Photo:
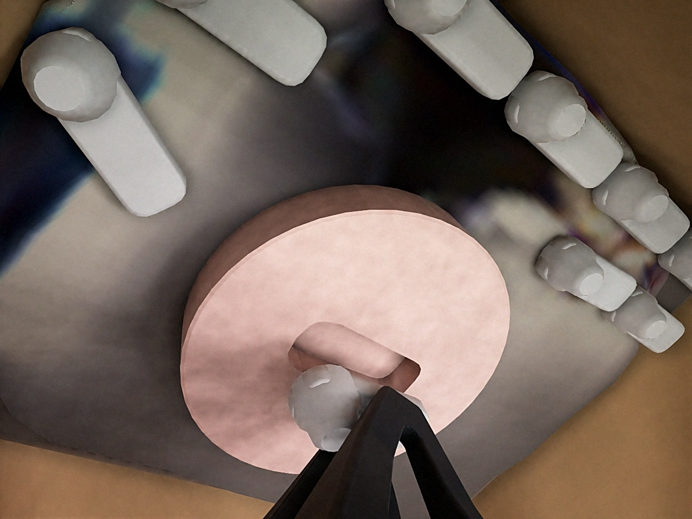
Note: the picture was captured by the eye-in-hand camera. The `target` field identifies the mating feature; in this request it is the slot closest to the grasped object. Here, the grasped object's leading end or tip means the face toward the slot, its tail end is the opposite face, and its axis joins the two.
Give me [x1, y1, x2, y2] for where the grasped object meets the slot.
[180, 210, 450, 480]
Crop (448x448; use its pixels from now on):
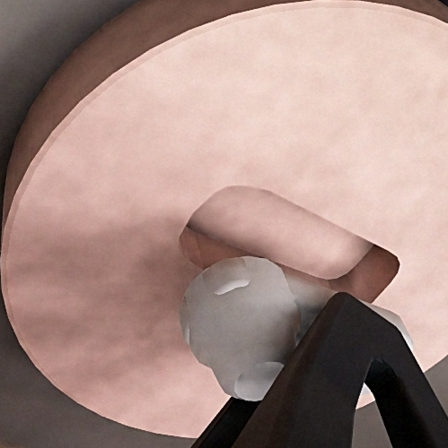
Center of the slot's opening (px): (294, 255)
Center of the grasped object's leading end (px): (293, 312)
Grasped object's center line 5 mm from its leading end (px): (301, 333)
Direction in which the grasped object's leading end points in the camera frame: [-0.27, -0.51, 0.81]
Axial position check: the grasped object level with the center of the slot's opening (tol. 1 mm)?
No
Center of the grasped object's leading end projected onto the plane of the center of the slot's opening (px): (275, 261)
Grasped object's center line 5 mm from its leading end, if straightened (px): (301, 333)
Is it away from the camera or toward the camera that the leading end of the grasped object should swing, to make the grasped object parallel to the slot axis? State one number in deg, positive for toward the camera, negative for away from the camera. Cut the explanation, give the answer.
-2
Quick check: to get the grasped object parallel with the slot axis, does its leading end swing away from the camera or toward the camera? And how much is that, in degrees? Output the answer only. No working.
2° away
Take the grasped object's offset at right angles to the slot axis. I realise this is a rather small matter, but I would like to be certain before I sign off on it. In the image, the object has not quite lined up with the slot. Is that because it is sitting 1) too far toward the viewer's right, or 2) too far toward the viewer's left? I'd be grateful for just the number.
2
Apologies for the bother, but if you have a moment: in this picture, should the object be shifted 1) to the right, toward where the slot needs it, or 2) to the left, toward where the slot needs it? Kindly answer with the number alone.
1
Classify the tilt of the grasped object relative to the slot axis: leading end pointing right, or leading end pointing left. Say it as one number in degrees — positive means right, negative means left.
-1
